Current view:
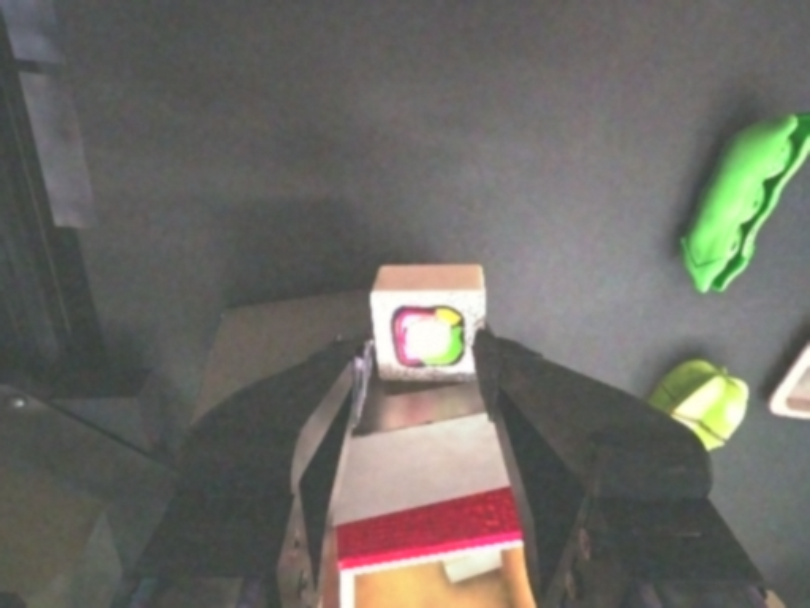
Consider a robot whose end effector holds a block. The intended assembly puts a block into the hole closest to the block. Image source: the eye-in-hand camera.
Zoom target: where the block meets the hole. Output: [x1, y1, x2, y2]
[340, 220, 530, 410]
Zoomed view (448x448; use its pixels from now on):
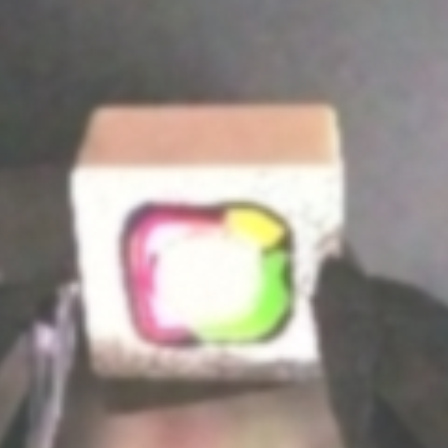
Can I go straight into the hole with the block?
Not yet. Twist the block 17.5° counterclockwise, as seen from its tail end. Then push it straight in.
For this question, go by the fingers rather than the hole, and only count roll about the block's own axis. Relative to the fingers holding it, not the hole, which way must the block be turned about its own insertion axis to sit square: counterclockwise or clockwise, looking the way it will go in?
Counterclockwise
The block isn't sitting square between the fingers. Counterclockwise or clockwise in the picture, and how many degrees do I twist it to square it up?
Counterclockwise, 5.8°
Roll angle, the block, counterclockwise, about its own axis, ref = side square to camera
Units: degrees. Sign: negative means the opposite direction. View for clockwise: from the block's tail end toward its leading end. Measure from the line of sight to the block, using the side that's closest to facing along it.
-3.5
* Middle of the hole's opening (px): [214, 349]
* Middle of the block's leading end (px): [215, 339]
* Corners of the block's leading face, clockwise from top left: [110, 300], [328, 304], [335, 383], [92, 377]
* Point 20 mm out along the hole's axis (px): [211, 244]
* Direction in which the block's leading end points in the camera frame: [0.05, 0.87, 0.49]
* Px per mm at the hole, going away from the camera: 3.9
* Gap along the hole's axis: 2 mm
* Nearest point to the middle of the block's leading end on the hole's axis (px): [214, 340]
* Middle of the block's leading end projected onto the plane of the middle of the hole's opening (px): [215, 347]
